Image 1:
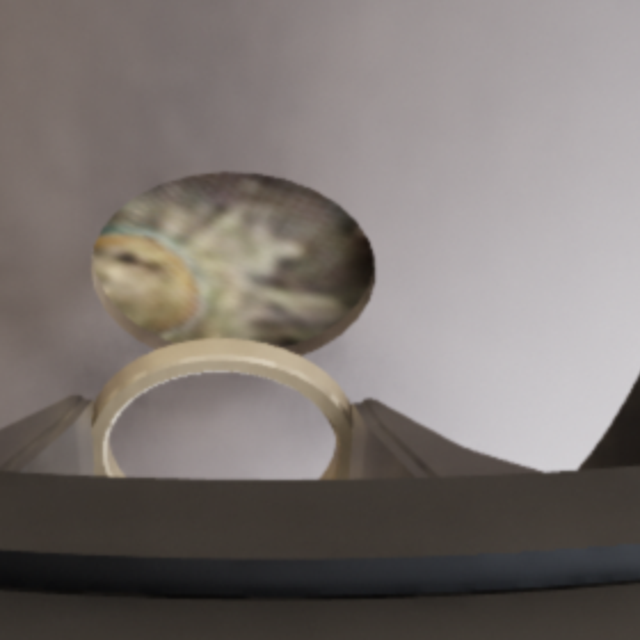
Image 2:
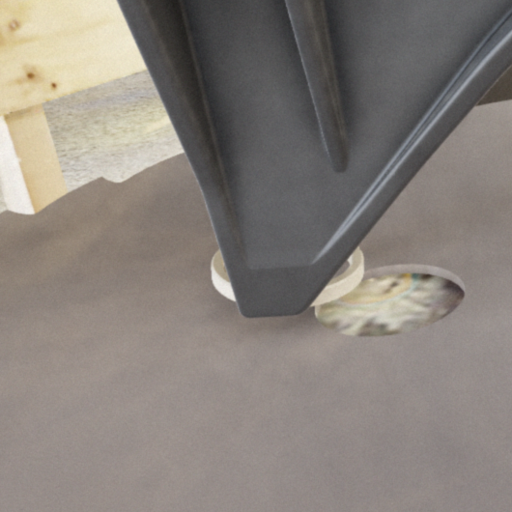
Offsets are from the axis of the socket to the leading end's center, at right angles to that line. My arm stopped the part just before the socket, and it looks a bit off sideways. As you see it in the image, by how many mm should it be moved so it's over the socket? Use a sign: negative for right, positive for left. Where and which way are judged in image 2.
-19.0 mm
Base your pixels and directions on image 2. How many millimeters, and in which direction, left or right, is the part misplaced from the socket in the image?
19.0 mm, left
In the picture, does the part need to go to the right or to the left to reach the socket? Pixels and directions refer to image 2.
It needs to go to the right.
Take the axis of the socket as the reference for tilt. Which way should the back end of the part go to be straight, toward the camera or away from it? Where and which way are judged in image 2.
Away from the camera, by 3°.
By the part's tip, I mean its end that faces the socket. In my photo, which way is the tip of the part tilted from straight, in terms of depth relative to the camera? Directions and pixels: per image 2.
Away from the camera
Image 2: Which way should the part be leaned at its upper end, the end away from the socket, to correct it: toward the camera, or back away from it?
Back away from it
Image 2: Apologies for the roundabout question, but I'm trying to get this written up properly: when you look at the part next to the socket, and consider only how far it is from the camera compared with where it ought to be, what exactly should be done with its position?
Move it closer to the camera
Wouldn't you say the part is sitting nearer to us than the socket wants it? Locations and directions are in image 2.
No
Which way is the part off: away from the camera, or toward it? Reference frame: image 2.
away
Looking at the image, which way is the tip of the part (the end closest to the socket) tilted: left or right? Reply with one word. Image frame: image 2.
left
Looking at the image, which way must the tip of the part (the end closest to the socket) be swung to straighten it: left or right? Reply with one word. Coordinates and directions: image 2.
right
